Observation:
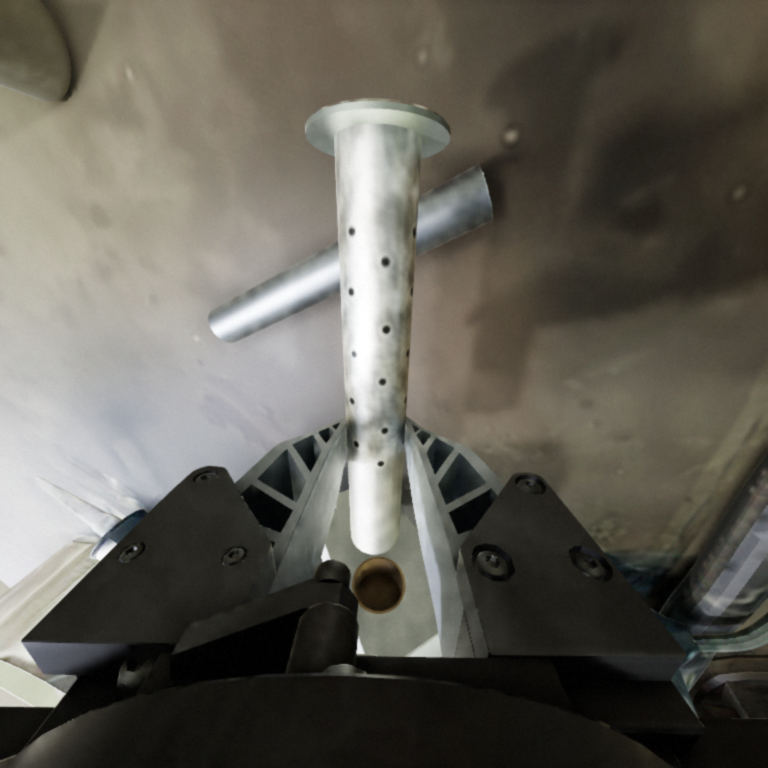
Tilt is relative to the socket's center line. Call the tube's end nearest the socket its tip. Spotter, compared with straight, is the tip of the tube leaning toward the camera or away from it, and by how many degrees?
Toward the camera, 2°
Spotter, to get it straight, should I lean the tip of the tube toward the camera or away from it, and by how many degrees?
Away from the camera, 2°
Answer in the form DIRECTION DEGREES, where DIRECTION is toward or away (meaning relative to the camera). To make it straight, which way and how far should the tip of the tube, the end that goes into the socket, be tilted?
away 2
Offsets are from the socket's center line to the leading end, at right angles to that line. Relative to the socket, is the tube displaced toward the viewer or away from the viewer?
Away from the viewer
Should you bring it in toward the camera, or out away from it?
In toward the camera
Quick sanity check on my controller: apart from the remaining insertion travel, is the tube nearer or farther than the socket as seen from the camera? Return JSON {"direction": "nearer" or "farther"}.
{"direction": "farther"}
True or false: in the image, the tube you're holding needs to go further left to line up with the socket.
False
